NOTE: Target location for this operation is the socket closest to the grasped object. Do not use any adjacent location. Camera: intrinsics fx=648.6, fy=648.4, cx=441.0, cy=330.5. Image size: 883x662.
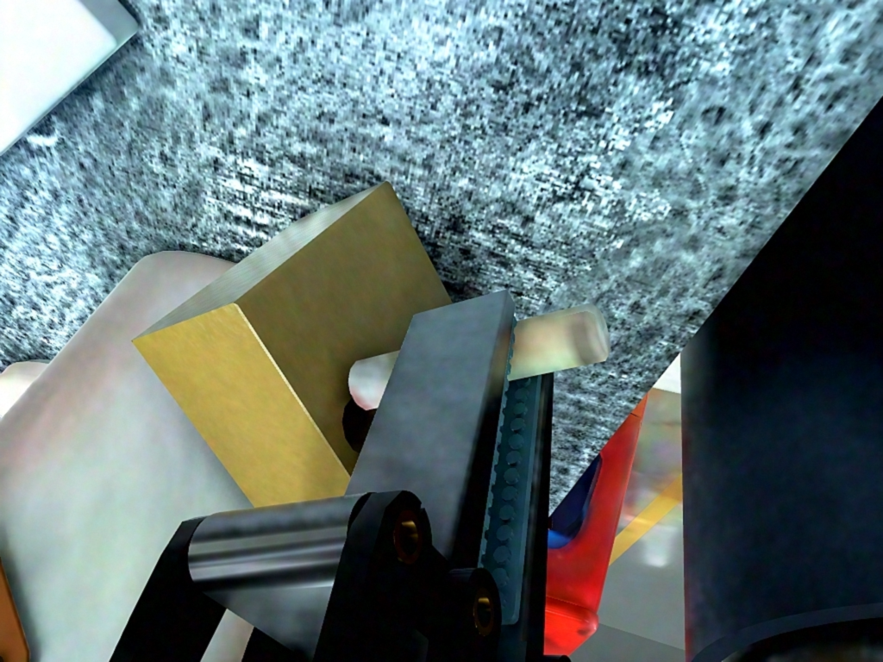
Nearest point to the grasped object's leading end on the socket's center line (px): (368, 423)
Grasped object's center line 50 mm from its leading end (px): (548, 343)
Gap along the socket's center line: 2 mm
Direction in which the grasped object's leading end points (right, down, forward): [-0.87, 0.22, 0.45]
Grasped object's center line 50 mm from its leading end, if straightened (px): (541, 343)
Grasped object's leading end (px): (360, 385)
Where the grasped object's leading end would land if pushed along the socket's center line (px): (354, 387)
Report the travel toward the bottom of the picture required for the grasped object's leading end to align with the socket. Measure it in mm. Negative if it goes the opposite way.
10
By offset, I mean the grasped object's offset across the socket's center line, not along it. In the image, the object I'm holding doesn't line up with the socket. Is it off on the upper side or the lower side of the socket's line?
upper
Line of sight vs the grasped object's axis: 55°
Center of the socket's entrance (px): (362, 425)
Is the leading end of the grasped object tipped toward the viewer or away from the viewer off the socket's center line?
Toward
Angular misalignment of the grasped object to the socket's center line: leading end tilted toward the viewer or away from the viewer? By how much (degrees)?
Toward, 5°
